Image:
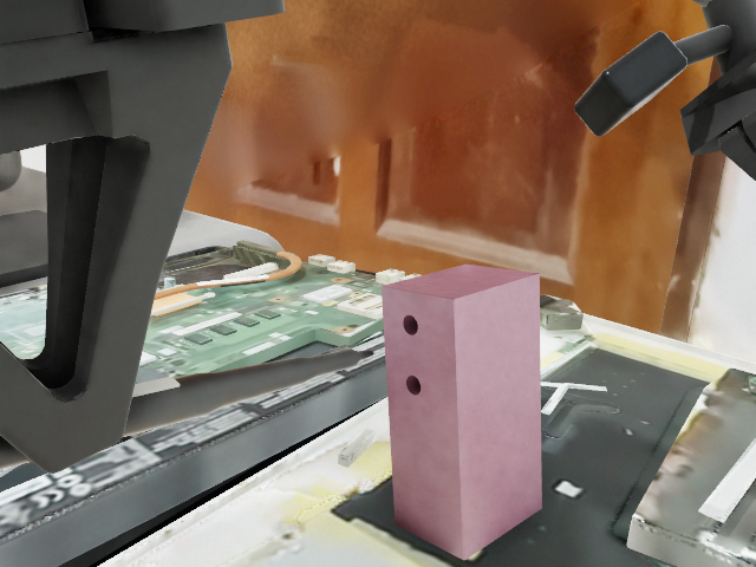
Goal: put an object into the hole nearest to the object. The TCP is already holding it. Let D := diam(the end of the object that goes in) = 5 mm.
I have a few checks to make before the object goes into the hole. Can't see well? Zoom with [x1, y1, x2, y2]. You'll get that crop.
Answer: [230, 230, 440, 440]
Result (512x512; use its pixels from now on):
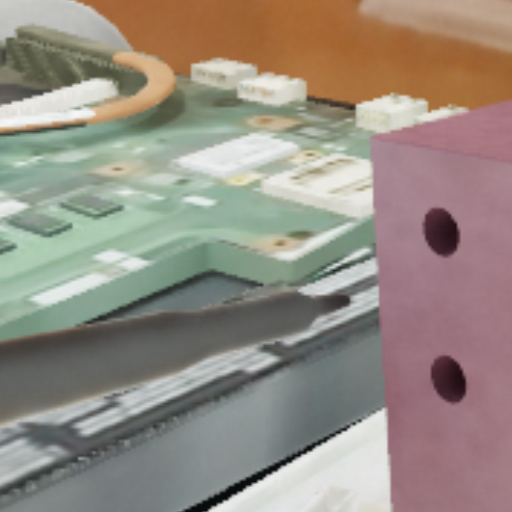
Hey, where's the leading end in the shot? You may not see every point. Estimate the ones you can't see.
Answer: (345, 300)
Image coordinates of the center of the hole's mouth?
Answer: (441, 232)
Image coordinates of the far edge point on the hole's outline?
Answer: (424, 237)
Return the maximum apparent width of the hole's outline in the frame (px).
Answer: 51 px
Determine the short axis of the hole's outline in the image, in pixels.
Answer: 34 px
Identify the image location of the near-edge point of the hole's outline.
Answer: (457, 226)
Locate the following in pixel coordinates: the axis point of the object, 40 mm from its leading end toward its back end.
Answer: (24, 377)
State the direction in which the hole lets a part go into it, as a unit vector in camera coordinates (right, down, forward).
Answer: [0.73, -0.19, 0.65]
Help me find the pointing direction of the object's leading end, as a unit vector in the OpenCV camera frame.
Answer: [0.73, -0.11, 0.67]
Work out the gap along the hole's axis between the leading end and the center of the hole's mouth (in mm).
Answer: 15.2 mm
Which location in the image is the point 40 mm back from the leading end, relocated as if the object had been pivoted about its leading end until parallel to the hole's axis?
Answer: (26, 408)
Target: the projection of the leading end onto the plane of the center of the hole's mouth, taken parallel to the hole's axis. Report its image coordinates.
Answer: (445, 266)
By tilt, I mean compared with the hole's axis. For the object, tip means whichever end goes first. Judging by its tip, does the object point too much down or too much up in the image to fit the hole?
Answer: down
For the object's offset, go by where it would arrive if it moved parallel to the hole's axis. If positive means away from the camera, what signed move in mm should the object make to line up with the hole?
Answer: -1.2 mm
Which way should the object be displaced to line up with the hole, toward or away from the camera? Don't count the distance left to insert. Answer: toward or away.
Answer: toward
